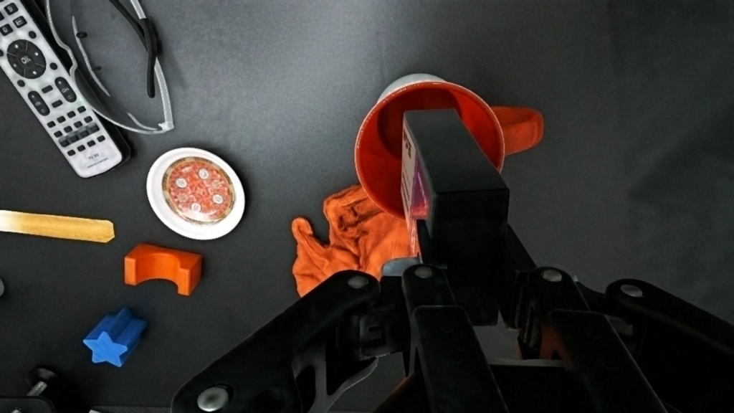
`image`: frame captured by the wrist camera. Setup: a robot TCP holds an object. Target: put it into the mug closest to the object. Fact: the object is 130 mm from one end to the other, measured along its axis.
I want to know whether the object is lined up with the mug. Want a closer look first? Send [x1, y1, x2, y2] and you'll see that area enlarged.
[170, 0, 530, 360]
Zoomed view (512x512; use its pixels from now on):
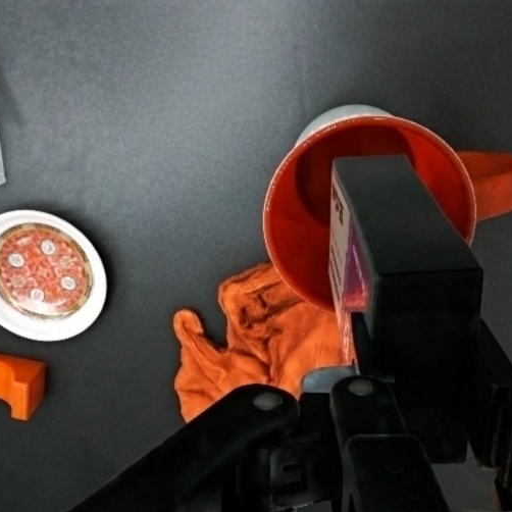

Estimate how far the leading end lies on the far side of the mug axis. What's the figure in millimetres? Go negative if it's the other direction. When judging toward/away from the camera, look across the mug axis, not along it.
-4

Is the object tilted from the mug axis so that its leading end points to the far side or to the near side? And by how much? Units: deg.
1 deg to the near side

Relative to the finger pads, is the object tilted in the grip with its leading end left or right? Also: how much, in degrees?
2 deg left
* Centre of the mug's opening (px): (368, 224)
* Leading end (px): (365, 217)
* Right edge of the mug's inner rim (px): (467, 196)
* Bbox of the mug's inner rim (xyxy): [271, 124, 468, 313]
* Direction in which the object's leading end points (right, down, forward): [0.01, -0.40, 0.92]
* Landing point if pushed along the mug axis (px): (364, 217)
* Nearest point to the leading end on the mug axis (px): (368, 224)
